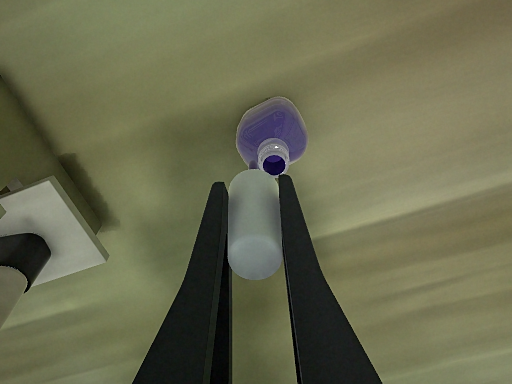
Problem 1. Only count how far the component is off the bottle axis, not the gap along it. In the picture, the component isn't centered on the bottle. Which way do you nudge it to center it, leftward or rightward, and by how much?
Rightward, 8 mm
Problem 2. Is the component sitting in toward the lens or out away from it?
in
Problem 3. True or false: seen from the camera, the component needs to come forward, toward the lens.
False
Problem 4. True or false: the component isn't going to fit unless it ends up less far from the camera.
False
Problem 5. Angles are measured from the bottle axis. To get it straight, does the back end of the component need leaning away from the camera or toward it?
Away from the camera
